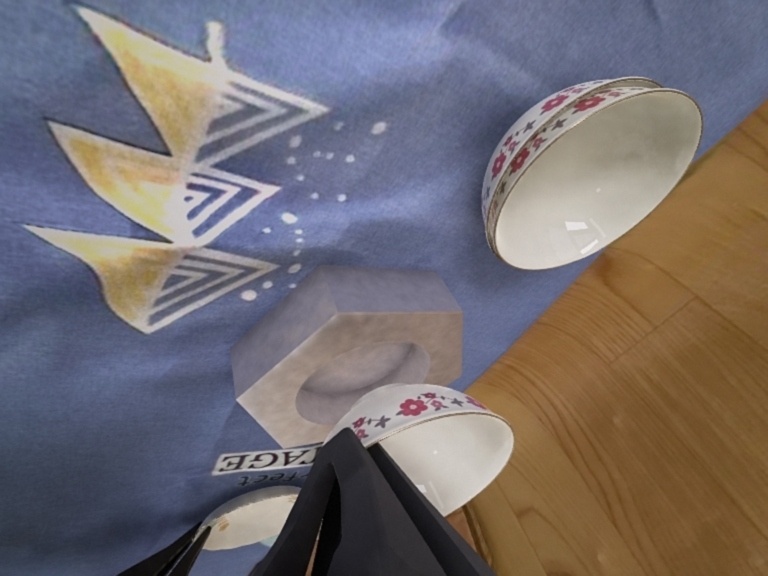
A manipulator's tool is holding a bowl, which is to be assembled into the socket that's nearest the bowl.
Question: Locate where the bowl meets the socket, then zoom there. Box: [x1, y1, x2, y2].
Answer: [180, 120, 550, 490]
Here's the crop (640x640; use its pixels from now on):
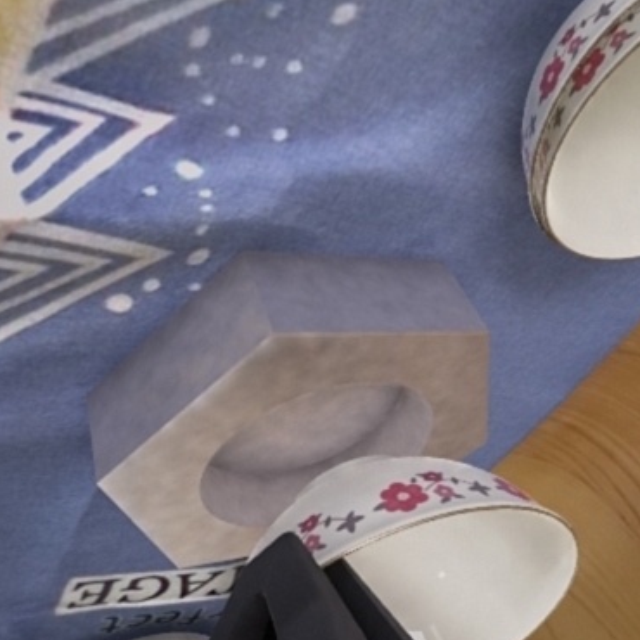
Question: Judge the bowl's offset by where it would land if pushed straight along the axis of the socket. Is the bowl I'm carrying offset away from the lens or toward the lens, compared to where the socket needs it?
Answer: It's offset toward the lens.
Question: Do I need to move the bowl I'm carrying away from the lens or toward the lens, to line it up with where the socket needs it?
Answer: I need to move it away from the lens.
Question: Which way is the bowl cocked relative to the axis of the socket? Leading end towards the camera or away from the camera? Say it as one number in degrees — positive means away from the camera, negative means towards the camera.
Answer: 8
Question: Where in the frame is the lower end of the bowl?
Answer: (354, 503)
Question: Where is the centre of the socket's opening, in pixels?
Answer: (321, 461)
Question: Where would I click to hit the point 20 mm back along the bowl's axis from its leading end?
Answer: (380, 567)
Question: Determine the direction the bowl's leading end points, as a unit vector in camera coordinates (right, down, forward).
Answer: [-0.33, -0.58, 0.74]
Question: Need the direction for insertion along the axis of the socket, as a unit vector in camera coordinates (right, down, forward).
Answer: [-0.34, -0.68, 0.65]
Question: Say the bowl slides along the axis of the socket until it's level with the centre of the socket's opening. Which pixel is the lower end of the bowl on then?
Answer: (317, 406)
